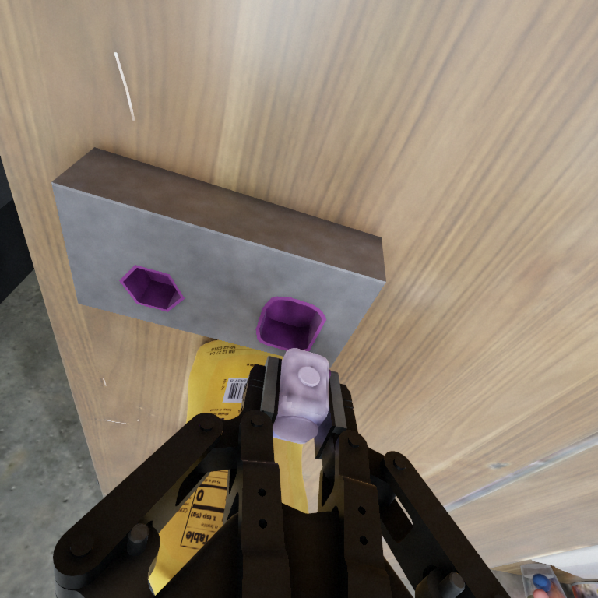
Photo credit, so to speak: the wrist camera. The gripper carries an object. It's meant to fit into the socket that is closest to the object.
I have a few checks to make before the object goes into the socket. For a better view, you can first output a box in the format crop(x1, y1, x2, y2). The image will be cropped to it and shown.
crop(190, 260, 440, 510)
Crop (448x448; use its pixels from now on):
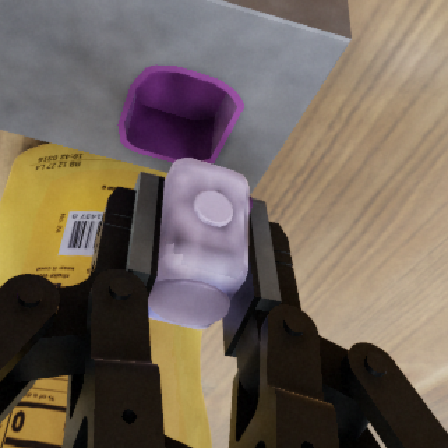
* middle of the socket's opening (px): [177, 119]
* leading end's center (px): [197, 192]

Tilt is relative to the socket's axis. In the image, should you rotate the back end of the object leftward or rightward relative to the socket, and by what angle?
Leftward, 2°

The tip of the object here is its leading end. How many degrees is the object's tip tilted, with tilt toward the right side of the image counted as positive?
-2°

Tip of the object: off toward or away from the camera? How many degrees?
Away, 3°
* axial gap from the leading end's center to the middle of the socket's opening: 24.3 mm
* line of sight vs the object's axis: 52°
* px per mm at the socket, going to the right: 3.2

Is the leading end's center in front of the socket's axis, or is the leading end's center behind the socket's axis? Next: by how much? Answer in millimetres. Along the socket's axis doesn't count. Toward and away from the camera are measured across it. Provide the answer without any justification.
behind, 1.9 mm
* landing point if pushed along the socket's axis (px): [205, 127]
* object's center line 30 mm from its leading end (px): [189, 289]
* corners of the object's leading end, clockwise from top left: [179, 151], [248, 169], [213, 229], [150, 213]
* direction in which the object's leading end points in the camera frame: [0.07, -0.66, 0.75]

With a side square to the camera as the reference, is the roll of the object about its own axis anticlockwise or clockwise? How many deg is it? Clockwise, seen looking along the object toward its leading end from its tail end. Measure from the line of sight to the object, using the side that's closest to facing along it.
clockwise, 15°
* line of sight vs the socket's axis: 50°

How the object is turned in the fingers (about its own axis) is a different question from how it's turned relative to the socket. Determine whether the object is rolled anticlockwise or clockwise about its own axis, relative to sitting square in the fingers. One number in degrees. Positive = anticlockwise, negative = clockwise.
-1
